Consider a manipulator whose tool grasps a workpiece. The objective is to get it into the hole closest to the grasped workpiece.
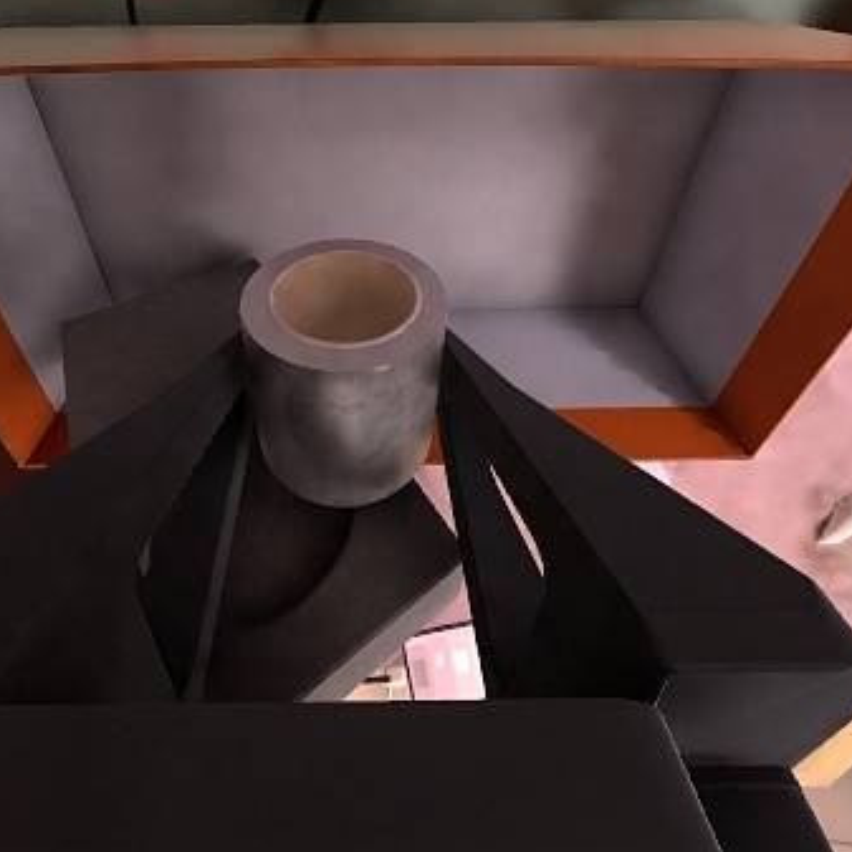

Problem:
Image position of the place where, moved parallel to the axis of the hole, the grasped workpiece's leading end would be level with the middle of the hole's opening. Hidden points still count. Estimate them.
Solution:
(345, 429)

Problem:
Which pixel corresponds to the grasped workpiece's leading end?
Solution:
(345, 419)

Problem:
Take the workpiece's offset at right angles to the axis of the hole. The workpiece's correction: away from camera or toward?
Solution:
Toward the camera.

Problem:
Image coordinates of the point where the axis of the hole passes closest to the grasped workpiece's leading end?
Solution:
(248, 480)

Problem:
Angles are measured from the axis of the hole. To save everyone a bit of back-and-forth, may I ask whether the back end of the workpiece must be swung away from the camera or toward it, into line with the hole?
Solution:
Toward

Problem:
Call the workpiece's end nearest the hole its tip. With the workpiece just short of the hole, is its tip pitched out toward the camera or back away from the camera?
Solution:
Out toward the camera

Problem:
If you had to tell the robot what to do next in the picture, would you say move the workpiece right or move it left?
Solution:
I'd say move it left.

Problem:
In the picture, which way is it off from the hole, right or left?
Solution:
right

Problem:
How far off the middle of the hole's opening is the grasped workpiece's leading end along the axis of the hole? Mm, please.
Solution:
4.6 mm

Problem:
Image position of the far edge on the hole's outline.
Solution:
(250, 398)

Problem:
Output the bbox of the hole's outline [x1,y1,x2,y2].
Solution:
[135, 398, 356, 631]

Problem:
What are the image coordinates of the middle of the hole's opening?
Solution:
(250, 490)

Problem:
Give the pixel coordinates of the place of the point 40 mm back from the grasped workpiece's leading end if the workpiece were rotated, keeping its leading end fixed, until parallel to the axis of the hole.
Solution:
(344, 307)
